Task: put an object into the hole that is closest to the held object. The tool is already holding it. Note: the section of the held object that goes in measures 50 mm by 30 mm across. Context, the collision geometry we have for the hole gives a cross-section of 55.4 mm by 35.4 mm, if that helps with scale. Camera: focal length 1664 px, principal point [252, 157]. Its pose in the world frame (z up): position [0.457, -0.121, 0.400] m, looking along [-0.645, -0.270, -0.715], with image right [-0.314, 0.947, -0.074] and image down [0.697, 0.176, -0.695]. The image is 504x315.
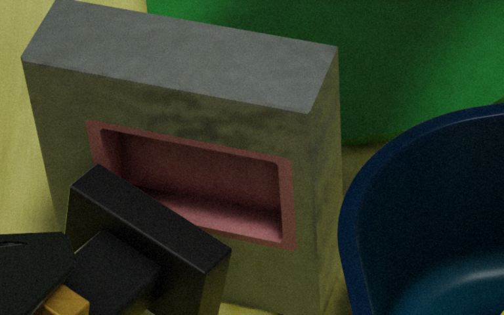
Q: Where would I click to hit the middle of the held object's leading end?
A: [159, 237]
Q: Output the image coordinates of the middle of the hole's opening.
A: [192, 186]
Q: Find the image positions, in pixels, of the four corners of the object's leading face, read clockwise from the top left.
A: [98, 160], [234, 247], [219, 314], [89, 228]
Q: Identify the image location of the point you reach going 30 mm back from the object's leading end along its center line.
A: [95, 294]
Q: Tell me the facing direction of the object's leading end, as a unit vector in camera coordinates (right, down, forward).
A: [0.57, -0.51, 0.64]
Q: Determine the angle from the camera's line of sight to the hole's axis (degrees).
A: 52°
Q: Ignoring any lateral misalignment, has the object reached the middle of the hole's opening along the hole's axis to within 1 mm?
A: No
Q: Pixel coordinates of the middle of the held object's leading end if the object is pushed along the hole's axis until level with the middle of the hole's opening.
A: [178, 197]
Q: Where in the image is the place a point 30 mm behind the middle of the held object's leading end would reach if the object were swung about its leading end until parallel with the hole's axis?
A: [122, 314]
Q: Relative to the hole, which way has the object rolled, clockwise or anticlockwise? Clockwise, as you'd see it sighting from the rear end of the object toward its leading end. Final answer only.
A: Clockwise
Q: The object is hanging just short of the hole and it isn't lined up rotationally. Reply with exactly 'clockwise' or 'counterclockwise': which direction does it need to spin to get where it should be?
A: counterclockwise
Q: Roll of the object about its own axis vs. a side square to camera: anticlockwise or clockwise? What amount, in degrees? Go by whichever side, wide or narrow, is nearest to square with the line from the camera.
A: Anticlockwise, 25°
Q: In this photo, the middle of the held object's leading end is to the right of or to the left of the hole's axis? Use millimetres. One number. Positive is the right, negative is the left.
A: -2
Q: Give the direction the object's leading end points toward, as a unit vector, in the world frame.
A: [-0.95, 0.28, -0.15]
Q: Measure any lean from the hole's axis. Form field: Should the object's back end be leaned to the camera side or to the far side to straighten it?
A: The back end should be leaned 2° to the far side.
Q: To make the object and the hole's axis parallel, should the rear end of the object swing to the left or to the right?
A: Right
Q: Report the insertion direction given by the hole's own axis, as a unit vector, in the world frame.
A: [-1.00, 0.00, 0.00]
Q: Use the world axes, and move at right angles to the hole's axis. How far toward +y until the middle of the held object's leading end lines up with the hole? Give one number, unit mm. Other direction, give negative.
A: +5
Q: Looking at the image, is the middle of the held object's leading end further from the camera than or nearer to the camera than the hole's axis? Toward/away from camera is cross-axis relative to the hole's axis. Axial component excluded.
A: Further
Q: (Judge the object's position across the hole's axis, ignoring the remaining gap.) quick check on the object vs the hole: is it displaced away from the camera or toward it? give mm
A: away from the camera, 8 mm
